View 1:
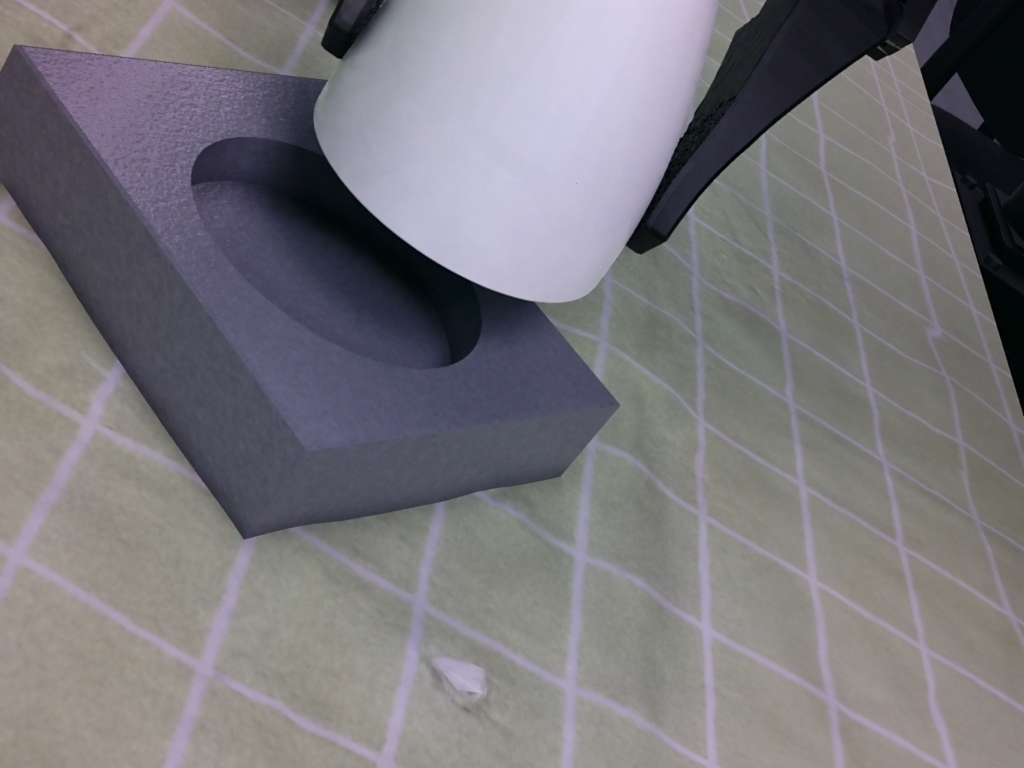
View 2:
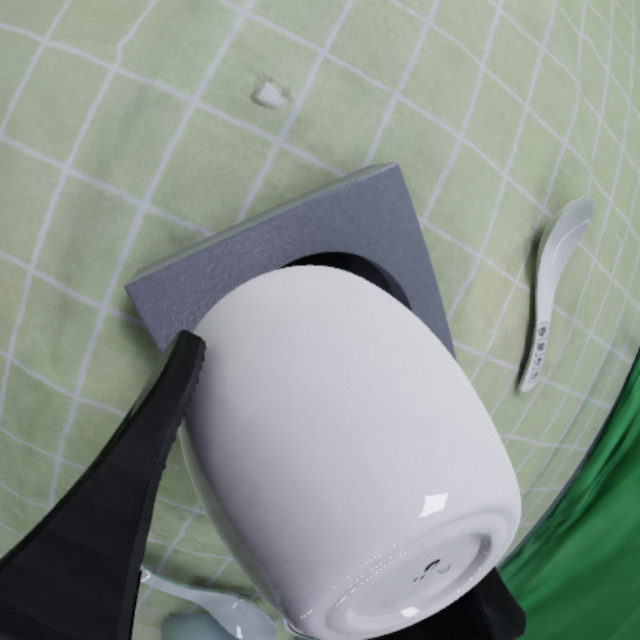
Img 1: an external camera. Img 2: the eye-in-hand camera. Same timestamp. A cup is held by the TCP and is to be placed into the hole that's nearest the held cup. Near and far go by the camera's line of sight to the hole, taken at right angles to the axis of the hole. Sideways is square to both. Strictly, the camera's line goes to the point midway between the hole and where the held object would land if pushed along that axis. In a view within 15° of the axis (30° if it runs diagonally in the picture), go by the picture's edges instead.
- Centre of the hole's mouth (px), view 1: (341, 248)
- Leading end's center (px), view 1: (459, 191)
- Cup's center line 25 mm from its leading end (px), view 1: (515, 106)
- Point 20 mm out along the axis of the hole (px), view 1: (384, 184)
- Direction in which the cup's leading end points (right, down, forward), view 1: [-0.52, 0.69, 0.50]
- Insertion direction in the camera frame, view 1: [-0.54, 0.69, 0.48]
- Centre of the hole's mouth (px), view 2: (329, 351)
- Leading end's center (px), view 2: (302, 384)
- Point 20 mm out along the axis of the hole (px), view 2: (346, 374)
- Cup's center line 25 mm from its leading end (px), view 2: (328, 429)
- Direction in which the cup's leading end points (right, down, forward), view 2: [-0.21, -0.14, 0.97]
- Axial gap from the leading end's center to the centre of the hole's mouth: 25.5 mm
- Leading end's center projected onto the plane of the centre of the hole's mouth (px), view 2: (285, 352)
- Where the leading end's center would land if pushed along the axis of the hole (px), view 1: (402, 271)
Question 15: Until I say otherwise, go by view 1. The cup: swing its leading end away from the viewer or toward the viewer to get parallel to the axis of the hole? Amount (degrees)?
1° toward
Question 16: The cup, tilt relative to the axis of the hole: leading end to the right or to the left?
Right
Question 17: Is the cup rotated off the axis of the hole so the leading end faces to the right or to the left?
Right
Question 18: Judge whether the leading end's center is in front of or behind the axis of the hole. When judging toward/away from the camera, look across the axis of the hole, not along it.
Behind
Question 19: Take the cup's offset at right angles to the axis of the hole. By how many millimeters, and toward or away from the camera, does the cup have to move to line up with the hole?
8.2 mm toward the camera.
